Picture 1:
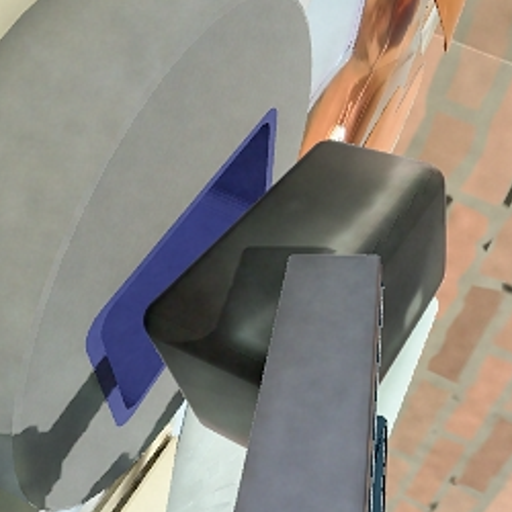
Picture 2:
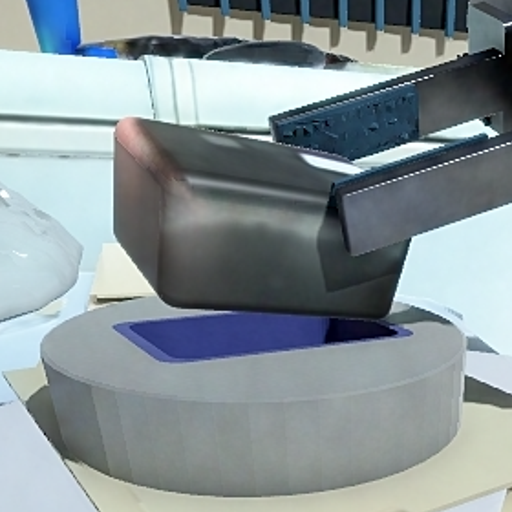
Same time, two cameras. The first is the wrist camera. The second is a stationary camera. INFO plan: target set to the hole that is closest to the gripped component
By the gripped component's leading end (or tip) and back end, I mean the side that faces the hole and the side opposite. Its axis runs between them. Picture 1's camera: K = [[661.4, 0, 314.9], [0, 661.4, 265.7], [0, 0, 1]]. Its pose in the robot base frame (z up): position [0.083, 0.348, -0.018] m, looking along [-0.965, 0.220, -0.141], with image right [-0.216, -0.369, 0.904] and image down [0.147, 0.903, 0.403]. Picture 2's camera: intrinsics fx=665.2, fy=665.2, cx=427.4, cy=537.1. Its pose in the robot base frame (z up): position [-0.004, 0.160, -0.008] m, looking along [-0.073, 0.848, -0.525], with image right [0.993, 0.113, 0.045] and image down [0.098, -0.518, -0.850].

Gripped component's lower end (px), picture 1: (256, 269)
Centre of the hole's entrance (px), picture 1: (201, 258)
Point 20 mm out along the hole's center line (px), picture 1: (265, 287)
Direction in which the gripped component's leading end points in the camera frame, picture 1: [-0.85, -0.30, 0.44]
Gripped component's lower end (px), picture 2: (256, 286)
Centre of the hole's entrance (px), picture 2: (266, 329)
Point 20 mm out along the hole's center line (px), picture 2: (261, 271)
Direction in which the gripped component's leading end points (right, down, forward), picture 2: [-0.31, 0.71, 0.63]
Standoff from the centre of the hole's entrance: 15.5 mm
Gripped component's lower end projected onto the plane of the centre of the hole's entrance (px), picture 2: (260, 331)
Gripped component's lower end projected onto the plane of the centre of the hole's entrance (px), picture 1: (206, 246)

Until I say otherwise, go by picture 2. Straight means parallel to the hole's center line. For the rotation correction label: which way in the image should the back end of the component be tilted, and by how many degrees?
Left, 13°

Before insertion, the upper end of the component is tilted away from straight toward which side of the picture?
Right

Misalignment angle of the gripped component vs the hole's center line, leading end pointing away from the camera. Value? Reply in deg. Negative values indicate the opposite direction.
13

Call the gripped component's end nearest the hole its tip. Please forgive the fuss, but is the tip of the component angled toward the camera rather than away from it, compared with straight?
No

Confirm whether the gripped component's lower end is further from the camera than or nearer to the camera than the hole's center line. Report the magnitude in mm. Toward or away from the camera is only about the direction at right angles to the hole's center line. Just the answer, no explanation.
Nearer, 3.1 mm

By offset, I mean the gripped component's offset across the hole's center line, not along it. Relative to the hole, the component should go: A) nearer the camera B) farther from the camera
B

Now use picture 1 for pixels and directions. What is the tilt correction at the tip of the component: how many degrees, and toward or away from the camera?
18° toward the camera

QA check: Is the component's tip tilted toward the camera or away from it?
The tip is tilted 18° away from the camera.
